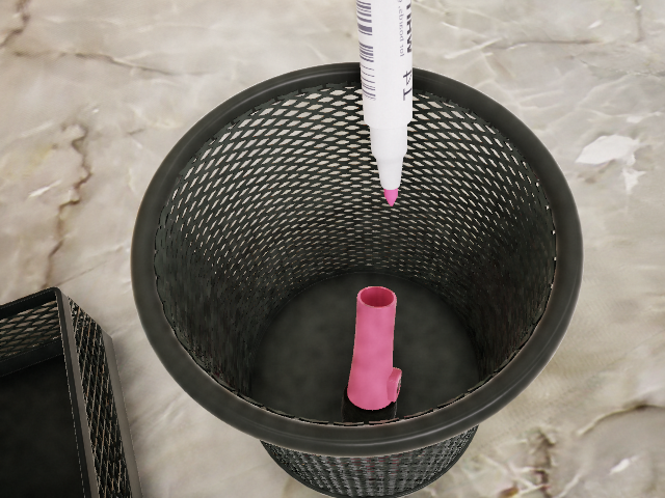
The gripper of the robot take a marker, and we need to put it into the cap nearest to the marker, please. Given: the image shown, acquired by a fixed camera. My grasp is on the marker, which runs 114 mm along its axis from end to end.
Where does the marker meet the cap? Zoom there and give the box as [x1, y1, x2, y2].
[220, 40, 560, 380]
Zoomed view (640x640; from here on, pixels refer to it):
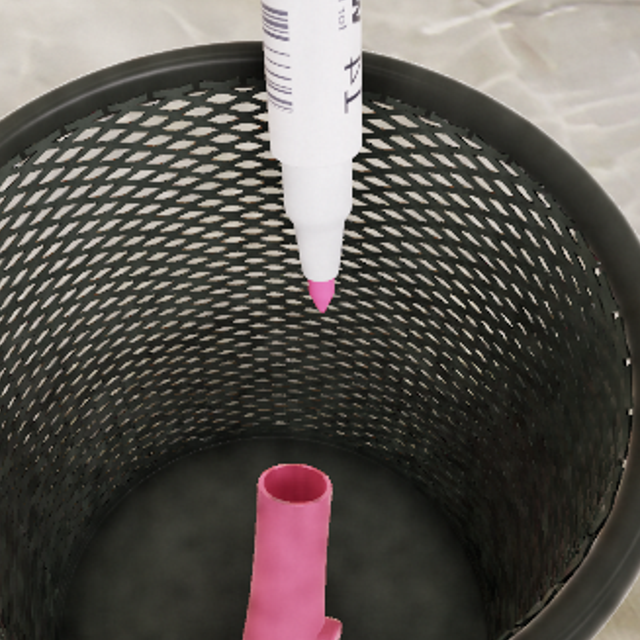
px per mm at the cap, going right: 6.9
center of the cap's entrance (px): (295, 483)
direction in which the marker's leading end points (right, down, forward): [0.10, 0.76, 0.65]
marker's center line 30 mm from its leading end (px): (314, 100)

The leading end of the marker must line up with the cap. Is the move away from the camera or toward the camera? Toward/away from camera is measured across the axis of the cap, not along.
toward

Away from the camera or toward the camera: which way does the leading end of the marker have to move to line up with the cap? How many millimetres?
toward, 1.4 mm

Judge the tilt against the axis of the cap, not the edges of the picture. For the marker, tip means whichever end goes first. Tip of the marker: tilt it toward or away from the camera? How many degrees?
Toward, 11°

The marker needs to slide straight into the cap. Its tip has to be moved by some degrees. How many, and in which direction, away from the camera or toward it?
11 degrees, toward the camera.
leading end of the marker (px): (322, 310)
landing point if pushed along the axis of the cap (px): (309, 479)

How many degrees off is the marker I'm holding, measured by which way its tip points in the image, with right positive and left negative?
5°

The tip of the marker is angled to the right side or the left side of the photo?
It is angled to the right side.
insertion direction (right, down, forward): [-0.02, 0.86, 0.51]
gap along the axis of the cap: 27.5 mm
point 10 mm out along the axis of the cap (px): (299, 425)
